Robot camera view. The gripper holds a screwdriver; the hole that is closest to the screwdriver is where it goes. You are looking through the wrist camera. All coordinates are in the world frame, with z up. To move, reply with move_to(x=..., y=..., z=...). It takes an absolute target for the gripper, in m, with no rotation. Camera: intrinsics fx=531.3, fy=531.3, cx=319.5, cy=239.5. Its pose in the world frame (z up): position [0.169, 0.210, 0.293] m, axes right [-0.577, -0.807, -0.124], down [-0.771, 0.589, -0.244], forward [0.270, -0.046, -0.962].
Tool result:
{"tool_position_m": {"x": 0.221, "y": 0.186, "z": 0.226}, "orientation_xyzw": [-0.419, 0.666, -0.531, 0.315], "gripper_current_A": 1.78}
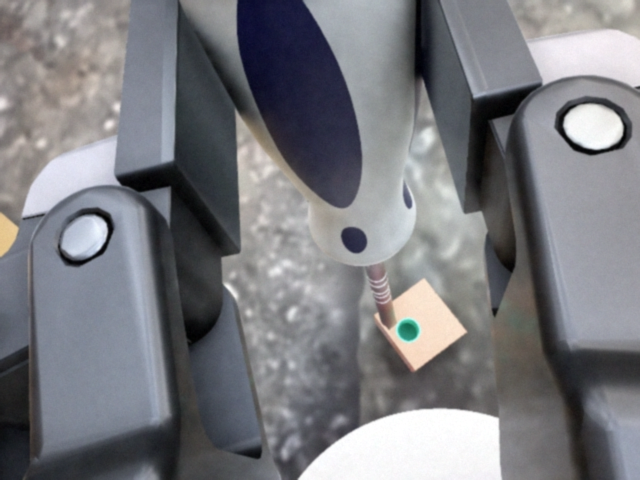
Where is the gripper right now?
{"x": 0.221, "y": 0.186, "z": 0.226}
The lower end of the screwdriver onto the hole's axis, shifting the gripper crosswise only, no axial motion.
move_to(x=0.216, y=0.179, z=0.226)
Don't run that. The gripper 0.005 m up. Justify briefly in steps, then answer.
Now at {"x": 0.221, "y": 0.186, "z": 0.226}
Move by {"x": 0.000, "y": 0.000, "z": 0.005}
x: 0.221 + 0.000 = 0.221
y: 0.186 + 0.000 = 0.186
z: 0.226 + 0.005 = 0.231
So: move_to(x=0.221, y=0.186, z=0.231)
